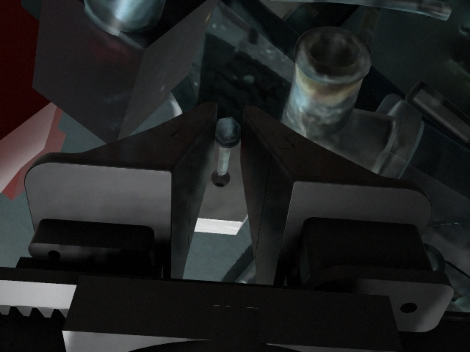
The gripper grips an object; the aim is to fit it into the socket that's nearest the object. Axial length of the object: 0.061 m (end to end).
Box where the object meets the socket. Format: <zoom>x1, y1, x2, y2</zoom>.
<zoom>170, 120, 270, 220</zoom>
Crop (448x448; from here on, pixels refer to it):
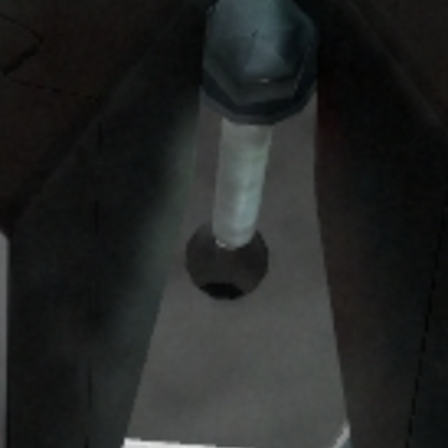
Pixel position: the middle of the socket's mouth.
x=226, y=258
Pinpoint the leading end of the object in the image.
x=233, y=227
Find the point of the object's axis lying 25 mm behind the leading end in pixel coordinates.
x=242, y=161
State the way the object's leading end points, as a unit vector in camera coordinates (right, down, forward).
[-0.05, 0.23, 0.97]
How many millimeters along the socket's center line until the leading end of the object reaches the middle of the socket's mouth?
Unclear from nearly end-on: probably 0 to 13 mm. A look from the side would help.
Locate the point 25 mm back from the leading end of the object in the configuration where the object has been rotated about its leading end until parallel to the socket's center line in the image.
x=242, y=163
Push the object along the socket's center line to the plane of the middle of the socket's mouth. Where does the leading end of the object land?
x=231, y=242
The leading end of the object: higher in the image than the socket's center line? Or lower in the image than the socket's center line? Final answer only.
Higher
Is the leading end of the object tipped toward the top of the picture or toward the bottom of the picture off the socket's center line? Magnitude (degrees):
Down, 0.4 degrees
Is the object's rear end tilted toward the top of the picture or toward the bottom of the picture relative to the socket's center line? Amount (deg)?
Up, 0.4 degrees
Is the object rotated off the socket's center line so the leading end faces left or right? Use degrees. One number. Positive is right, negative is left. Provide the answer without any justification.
0.1
